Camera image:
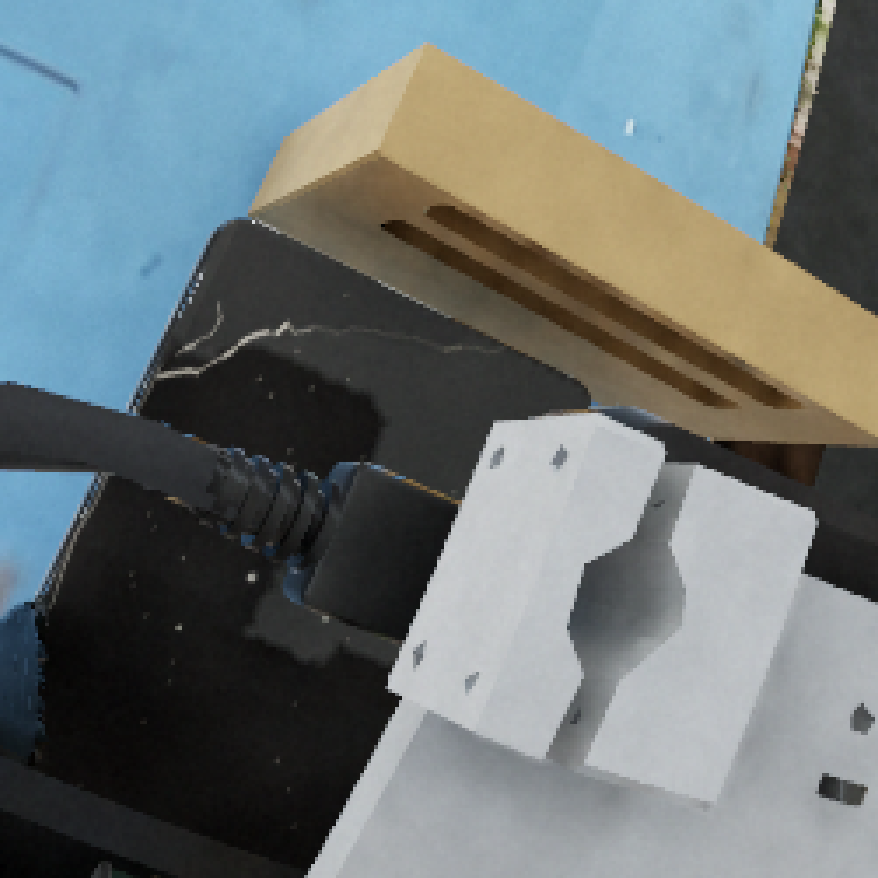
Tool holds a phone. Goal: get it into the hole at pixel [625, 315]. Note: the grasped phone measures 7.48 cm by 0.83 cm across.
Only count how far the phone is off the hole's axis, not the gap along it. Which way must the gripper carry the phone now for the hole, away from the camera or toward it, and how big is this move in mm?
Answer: Toward the camera, 6.6 mm.
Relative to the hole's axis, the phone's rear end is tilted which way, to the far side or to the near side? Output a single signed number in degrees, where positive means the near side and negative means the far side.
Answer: -4
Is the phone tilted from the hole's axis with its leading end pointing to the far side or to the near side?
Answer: Near side
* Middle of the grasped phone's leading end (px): (419, 302)
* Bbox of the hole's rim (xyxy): [417, 202, 811, 409]
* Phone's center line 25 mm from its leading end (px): (358, 434)
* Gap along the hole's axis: 10.1 mm
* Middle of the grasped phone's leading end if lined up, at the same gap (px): (604, 370)
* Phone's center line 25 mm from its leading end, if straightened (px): (358, 434)
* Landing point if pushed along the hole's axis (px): (442, 250)
